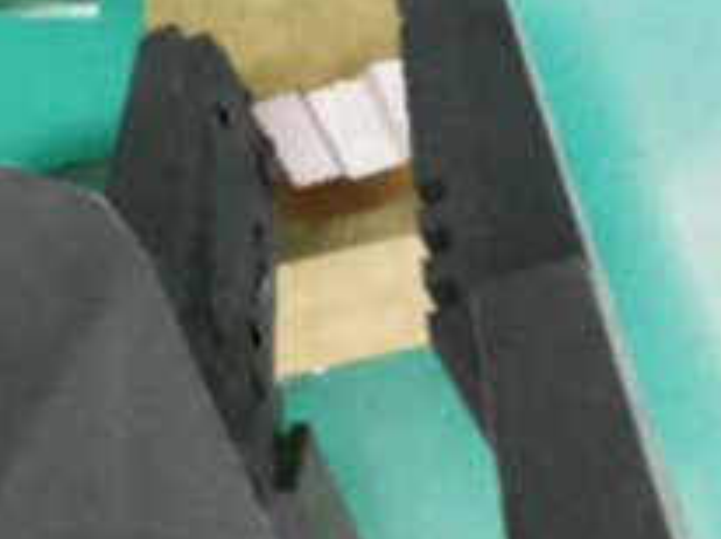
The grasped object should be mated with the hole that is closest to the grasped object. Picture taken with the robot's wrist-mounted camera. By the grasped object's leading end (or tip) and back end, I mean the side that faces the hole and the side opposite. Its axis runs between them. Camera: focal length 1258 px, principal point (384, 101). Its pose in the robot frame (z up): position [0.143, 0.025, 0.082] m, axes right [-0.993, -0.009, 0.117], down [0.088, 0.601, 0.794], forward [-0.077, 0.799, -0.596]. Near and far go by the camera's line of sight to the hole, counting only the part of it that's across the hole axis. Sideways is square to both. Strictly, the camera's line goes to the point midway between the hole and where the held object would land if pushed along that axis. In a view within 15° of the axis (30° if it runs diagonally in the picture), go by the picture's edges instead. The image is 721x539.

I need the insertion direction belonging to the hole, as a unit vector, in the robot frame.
[-0.26, 0.97, 0.00]
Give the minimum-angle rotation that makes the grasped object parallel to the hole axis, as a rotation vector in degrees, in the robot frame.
[-12, -3, -4]
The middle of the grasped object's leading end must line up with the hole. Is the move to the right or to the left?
left
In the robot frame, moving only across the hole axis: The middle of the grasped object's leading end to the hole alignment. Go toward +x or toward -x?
+x
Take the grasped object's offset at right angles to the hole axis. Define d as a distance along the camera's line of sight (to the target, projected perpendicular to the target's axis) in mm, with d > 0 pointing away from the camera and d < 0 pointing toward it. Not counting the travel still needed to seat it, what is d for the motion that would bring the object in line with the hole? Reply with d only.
8.7
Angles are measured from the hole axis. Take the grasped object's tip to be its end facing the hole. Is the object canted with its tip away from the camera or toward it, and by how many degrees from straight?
Tip toward the camera, 14°
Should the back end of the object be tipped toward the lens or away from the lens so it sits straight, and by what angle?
Toward the lens, 14°
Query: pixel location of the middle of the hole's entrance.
(350, 175)
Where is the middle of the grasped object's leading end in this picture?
(385, 156)
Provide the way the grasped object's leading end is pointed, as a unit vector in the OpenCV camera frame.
[0.34, 0.70, 0.63]
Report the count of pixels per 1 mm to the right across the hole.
10.3
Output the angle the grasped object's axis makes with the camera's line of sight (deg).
49°
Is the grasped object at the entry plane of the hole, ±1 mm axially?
no
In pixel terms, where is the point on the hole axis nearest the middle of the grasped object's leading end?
(312, 104)
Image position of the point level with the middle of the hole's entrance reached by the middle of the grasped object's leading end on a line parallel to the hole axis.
(418, 226)
